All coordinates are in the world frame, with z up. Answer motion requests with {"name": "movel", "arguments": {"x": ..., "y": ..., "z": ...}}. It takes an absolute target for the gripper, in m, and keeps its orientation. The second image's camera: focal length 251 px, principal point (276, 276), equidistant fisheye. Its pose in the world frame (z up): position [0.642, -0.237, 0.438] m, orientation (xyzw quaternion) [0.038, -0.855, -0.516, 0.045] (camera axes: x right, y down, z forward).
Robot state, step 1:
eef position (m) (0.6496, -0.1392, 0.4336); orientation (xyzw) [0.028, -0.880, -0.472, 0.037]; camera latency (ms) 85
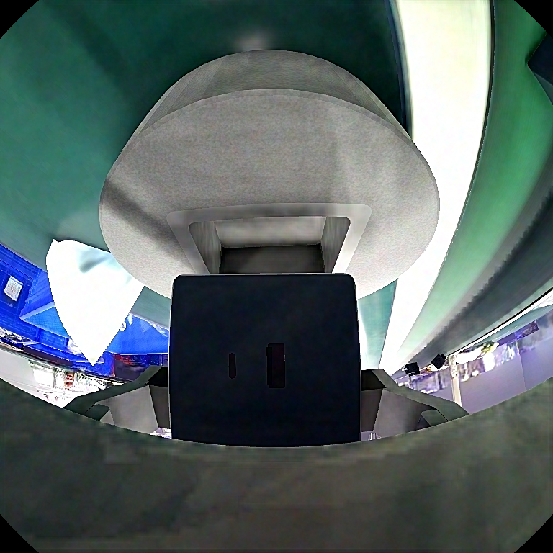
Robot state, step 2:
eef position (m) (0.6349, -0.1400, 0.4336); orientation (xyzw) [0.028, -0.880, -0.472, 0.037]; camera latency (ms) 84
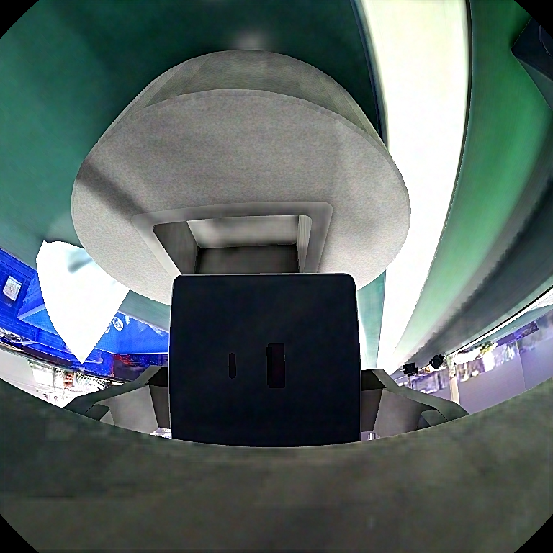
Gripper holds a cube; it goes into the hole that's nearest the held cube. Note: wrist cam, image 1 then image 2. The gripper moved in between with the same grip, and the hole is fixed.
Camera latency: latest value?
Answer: 84 ms
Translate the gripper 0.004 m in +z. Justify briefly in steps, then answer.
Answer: Now at (0.6349, -0.1400, 0.4336)
Move by (0.0000, 0.0000, 0.0040)
x: 0.6349 + 0.0000 = 0.6349
y: -0.1400 + 0.0000 = -0.1400
z: 0.4336 + 0.0040 = 0.4376
Answer: {"name": "movel", "arguments": {"x": 0.6349, "y": -0.1400, "z": 0.4376}}
